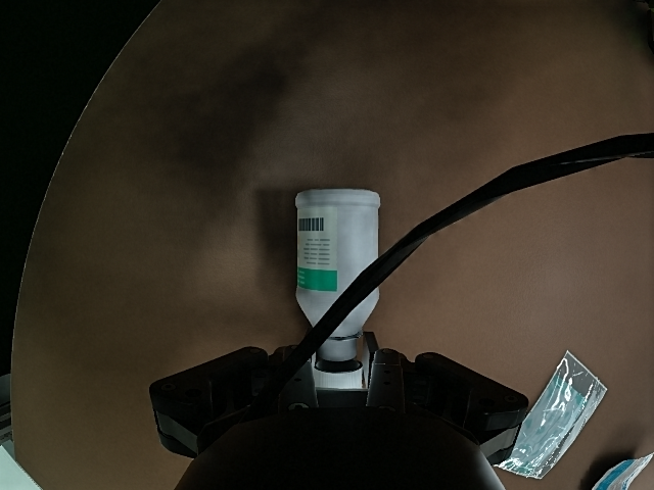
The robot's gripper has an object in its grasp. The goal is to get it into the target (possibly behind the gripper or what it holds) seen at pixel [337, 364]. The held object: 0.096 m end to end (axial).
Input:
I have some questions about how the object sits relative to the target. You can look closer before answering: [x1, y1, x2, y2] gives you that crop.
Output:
[260, 190, 450, 380]
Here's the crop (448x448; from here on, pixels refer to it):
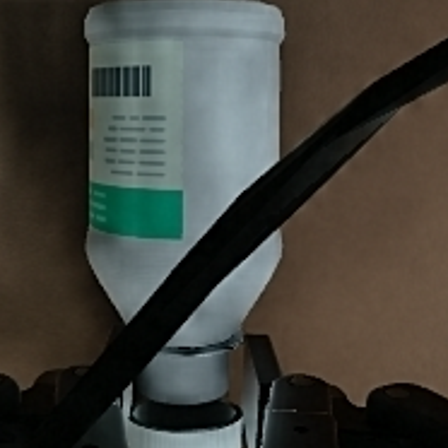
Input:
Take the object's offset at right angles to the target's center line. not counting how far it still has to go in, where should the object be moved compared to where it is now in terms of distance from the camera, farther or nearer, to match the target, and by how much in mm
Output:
nearer, 3.1 mm
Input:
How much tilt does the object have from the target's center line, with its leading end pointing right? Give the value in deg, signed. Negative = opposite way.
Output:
-0.2
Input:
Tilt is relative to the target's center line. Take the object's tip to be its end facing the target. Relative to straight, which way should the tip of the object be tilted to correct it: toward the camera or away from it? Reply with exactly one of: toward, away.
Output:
toward
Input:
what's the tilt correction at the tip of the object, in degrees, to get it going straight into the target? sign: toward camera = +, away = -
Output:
+4.7°
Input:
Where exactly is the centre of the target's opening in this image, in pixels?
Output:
(184, 412)
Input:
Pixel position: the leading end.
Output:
(182, 387)
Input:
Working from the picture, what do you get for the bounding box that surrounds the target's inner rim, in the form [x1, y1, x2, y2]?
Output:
[133, 396, 234, 430]
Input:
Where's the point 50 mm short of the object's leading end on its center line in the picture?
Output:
(183, 196)
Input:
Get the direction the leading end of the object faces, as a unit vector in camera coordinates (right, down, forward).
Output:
[0.00, 1.00, 0.04]
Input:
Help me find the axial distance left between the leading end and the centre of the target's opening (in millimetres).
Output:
5.7 mm
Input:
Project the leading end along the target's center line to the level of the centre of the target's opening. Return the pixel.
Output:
(182, 408)
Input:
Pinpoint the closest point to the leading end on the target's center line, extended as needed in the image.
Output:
(184, 391)
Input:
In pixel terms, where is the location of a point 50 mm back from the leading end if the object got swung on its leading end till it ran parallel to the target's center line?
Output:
(183, 195)
